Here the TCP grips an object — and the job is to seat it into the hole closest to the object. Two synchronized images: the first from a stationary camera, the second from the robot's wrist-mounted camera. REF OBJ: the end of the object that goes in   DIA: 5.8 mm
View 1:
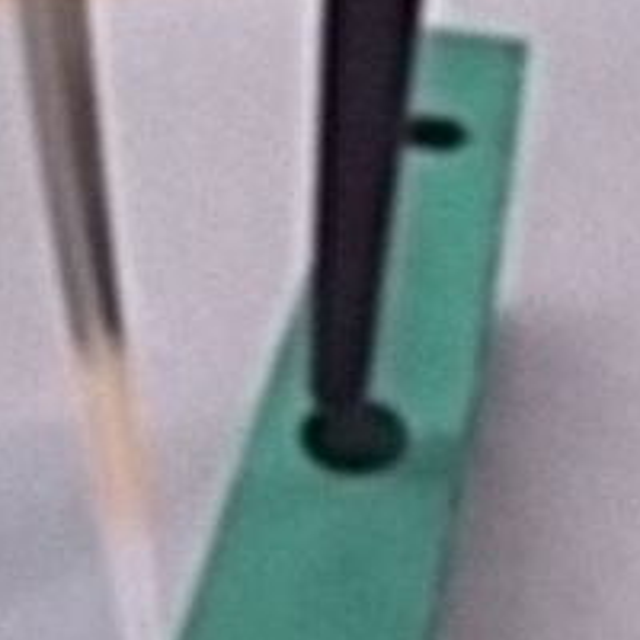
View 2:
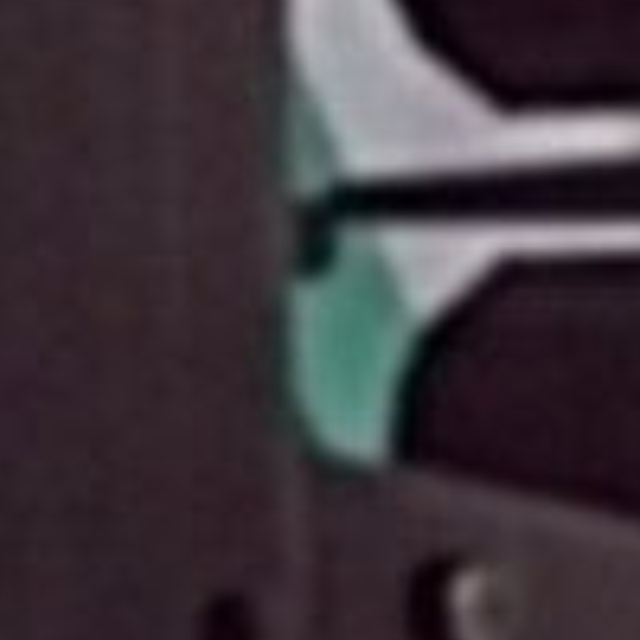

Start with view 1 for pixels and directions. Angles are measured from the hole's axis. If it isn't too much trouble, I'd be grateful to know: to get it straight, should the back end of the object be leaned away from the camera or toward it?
Toward
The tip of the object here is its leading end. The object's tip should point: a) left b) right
b
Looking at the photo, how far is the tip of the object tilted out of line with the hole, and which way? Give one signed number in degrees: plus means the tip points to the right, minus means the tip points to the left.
-2.7°
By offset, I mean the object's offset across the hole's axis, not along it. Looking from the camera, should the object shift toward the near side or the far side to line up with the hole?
Far side
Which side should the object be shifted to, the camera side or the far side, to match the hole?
The far side, 2.3 mm.
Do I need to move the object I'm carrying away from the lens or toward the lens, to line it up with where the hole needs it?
I need to move it away from the lens.
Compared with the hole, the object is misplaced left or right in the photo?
Left
